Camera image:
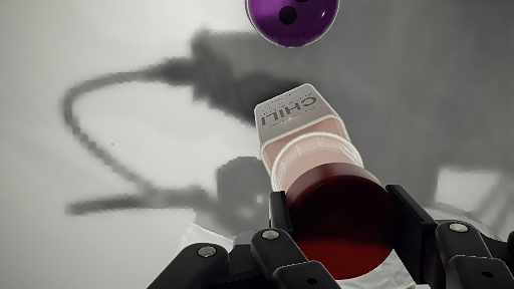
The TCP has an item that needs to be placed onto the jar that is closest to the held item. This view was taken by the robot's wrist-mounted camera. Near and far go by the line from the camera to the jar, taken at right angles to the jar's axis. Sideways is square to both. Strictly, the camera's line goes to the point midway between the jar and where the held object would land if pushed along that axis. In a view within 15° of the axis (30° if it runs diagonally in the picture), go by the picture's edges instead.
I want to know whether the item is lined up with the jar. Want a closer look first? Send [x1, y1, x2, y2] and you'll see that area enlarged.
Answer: [240, 89, 440, 289]
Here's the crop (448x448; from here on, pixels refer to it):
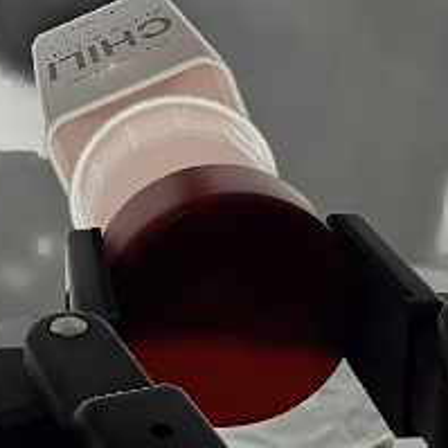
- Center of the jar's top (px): (186, 223)
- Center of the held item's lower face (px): (212, 279)
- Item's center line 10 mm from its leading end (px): (224, 304)
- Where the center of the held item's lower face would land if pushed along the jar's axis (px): (202, 256)
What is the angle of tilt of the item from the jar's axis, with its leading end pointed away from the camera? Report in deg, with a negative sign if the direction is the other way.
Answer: 3
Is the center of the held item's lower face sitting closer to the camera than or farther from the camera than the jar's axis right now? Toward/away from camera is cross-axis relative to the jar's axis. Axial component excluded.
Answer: Farther
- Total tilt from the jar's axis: 3°
